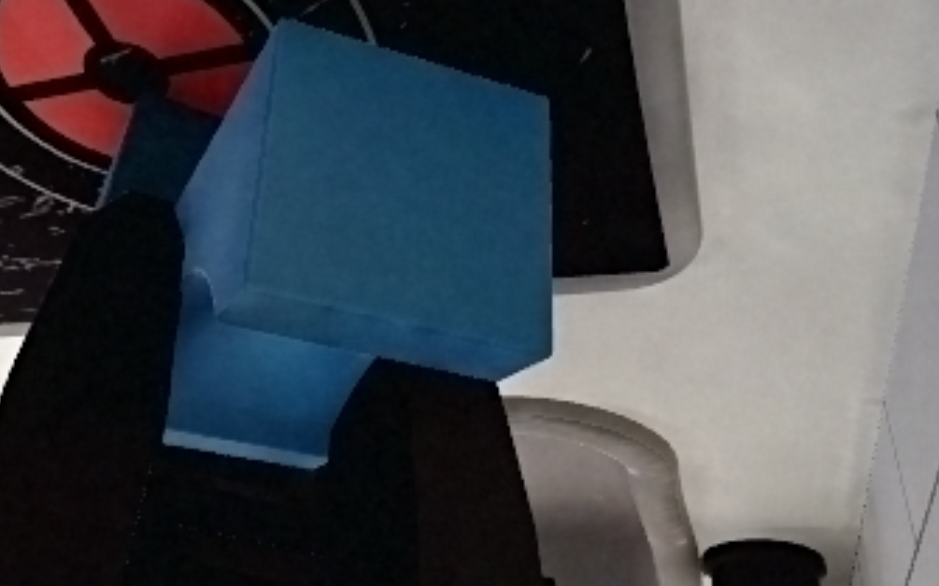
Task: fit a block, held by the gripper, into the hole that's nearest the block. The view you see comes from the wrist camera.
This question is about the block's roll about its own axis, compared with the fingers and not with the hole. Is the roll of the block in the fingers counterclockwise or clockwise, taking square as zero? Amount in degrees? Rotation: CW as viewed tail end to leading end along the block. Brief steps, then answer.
Across its leading end, its midline runs from (132, 340) to (321, 378)
Square in the fingers, that would run from (133, 334) to (321, 383)
So it's rolled about 3° counterclockwise
Answer: 3° counterclockwise

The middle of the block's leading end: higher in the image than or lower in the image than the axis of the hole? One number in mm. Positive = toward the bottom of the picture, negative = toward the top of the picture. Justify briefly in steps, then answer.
Leading end at (229, 359), hole at (221, 369)
Gap along the axis ≈ 7.4 mm
Pushed straight in, it lands at (214, 379)
Its miss has a component of 10.9 px toward the bottom of the picture
Scale that way ≈ 6.05 px/mm
Offset = 10.9 / 6.05 = 1.8 mm
Answer: 1.8

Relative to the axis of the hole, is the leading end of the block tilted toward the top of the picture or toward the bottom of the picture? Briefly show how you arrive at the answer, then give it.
Leading end at (229, 359)
50 mm back along its center line: (363, 230)
If it were straight, that would be at (374, 169)
The difference has a component of 60.6 px toward the bottom of the picture
At about 8.0 px/mm, that's 60.6 / 8.0 = 7.6 mm
Its tail end leans asin(7.6 / 50) = 9° that way, so its leading end points toward the top of the picture
Answer: Up

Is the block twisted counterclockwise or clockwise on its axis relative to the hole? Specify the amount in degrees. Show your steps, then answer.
Across its leading end, its midline runs from (132, 340) to (321, 378)
Matched to the hole, that would run from (134, 331) to (320, 386)
So it's rolled about 5° counterclockwise
Answer: 5° counterclockwise

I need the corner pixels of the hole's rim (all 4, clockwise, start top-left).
(138, 247), (336, 310), (311, 501), (84, 440)

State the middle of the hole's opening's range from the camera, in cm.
14.9 cm

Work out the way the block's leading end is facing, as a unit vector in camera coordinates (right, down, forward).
[-0.33, 0.38, 0.86]

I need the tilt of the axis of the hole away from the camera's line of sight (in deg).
29

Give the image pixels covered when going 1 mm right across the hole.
6.3
